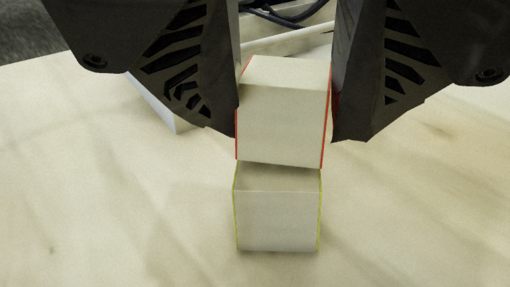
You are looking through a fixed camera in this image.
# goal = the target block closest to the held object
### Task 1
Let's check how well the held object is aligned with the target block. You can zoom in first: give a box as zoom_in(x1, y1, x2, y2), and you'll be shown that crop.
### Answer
zoom_in(190, 40, 380, 230)
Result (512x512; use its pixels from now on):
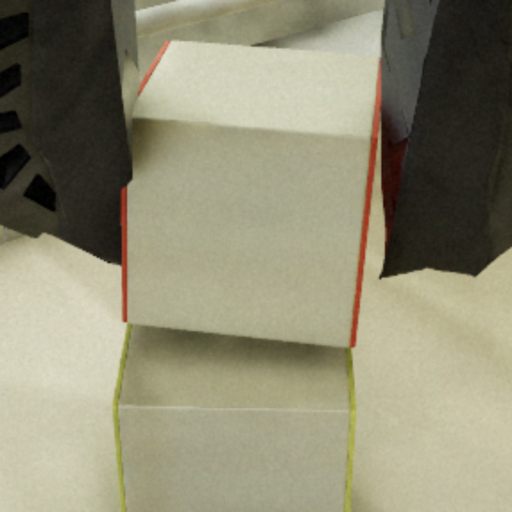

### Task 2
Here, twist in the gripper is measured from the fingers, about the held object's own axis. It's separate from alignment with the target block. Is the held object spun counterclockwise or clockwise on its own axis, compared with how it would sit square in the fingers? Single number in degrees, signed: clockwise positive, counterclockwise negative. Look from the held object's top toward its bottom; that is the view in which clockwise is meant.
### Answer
6

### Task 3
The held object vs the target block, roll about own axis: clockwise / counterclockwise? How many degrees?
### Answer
6° clockwise

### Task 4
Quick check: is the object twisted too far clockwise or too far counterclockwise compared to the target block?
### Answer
clockwise

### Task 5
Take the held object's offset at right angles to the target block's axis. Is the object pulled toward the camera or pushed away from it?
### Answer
pushed

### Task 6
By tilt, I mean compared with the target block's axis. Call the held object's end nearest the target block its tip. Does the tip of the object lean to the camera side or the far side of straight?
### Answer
It leans to the camera side, by 4°.

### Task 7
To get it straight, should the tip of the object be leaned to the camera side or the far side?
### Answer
Lean it 4° to the far side.

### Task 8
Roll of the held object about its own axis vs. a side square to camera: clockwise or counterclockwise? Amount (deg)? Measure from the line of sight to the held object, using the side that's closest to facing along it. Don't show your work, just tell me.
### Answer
6° clockwise

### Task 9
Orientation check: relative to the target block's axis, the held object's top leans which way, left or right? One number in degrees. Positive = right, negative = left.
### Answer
3

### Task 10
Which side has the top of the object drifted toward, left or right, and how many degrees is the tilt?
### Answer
Right, 3°

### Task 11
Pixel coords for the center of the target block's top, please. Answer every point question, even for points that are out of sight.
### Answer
(236, 338)

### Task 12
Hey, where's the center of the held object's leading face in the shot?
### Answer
(250, 282)

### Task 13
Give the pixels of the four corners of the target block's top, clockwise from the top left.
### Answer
(134, 276), (346, 278), (357, 411), (110, 406)

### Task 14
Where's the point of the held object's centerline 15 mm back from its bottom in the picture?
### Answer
(256, 183)

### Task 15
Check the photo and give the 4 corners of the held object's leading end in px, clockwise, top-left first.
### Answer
(163, 225), (365, 244), (355, 350), (121, 324)

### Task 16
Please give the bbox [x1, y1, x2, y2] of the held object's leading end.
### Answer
[121, 225, 365, 350]

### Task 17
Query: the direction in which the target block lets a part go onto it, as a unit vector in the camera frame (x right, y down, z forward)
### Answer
[0.04, 0.83, 0.55]

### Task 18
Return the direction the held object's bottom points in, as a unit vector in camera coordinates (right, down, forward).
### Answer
[-0.02, 0.87, 0.50]

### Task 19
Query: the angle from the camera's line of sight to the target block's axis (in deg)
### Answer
54

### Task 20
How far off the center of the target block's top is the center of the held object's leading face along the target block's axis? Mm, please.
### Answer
2.6 mm

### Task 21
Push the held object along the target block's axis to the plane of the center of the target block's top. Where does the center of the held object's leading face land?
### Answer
(250, 297)

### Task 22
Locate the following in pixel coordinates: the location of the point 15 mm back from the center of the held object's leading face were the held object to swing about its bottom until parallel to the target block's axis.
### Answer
(250, 187)

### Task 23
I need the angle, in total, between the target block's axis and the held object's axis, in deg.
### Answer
5
